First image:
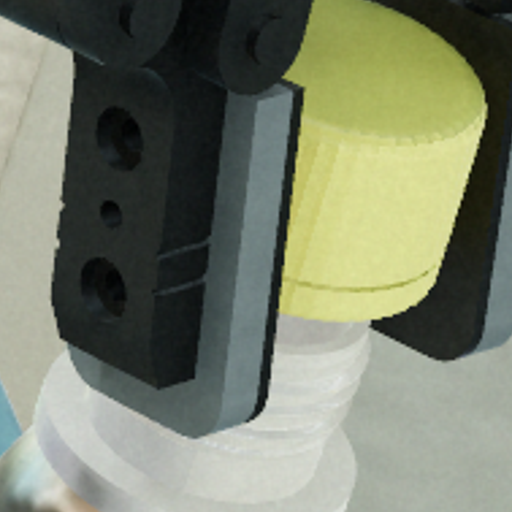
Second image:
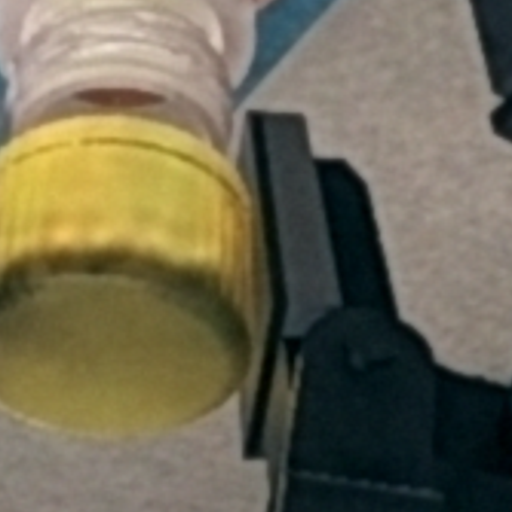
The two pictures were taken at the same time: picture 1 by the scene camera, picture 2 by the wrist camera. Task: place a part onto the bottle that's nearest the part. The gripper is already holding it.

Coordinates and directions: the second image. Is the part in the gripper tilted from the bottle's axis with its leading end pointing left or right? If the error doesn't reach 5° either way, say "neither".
neither
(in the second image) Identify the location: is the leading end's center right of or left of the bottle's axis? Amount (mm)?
0 mm
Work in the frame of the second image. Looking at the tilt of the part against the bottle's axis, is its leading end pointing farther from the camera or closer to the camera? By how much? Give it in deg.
2° farther
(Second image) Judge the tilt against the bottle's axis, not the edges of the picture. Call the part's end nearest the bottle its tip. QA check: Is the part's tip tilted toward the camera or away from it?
The tip is tilted 2° away from the camera.
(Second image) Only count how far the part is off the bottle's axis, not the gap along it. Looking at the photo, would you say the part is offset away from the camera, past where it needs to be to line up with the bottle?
Yes
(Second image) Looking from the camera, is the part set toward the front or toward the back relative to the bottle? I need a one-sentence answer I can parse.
It is set toward the back.
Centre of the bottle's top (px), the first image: [255, 281]
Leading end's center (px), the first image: [287, 238]
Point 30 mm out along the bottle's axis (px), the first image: [344, 37]
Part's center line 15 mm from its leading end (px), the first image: [326, 113]
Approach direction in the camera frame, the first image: [-0.30, 0.82, 0.50]
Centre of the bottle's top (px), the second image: [116, 153]
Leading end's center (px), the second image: [112, 210]
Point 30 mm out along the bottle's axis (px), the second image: [107, 377]
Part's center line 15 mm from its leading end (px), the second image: [105, 317]
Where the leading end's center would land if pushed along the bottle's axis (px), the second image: [114, 164]
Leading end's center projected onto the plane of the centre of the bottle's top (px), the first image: [267, 292]
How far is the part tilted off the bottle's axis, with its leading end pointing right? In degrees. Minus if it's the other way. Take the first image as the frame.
2
